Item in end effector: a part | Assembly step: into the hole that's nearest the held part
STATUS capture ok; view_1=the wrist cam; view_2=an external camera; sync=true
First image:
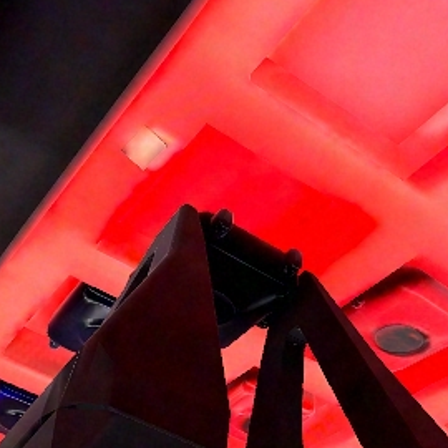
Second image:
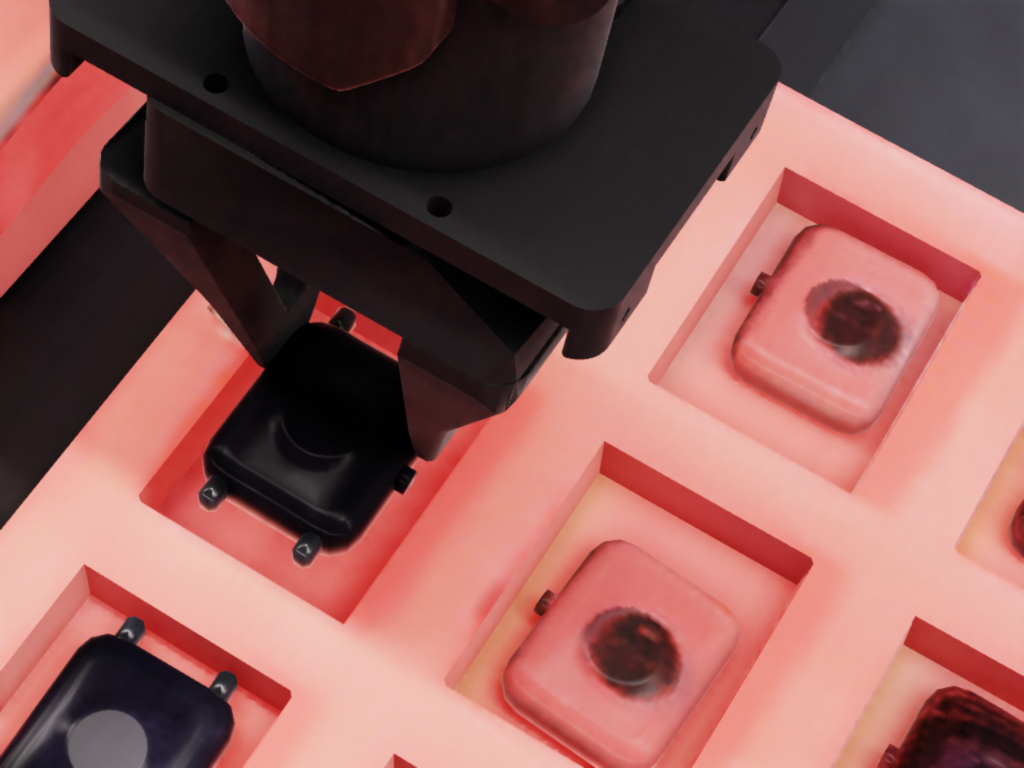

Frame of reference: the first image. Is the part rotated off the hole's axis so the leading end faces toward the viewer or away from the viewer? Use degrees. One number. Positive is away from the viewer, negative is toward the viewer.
+1

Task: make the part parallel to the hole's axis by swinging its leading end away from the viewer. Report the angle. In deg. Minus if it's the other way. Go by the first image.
-1

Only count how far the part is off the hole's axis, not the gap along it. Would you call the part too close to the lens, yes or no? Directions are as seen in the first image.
No

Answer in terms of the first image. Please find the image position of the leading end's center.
(211, 273)

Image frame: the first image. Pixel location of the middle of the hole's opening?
(219, 232)

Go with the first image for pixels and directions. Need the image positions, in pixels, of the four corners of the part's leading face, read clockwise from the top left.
(198, 199), (309, 262), (221, 334), (120, 282)

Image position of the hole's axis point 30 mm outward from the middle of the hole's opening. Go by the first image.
(199, 329)

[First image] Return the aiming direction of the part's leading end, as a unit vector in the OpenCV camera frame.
[0.08, -0.54, 0.84]

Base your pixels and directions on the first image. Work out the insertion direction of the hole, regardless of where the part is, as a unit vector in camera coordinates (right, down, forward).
[0.10, -0.56, 0.82]

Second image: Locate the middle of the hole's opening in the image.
(327, 442)

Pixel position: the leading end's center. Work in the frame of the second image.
(324, 445)

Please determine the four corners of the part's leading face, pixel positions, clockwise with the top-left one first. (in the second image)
(308, 325), (456, 410), (341, 572), (189, 481)

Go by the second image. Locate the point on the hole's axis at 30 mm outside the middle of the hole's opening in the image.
(328, 373)

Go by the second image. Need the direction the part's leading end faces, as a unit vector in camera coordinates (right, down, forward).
[-0.09, 0.48, 0.88]

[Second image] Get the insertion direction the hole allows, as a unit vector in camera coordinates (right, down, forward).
[-0.08, 0.46, 0.89]

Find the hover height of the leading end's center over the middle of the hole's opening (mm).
10

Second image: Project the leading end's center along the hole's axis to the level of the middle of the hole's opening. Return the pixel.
(324, 466)

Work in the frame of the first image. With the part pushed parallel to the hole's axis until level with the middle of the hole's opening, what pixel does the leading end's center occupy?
(216, 245)
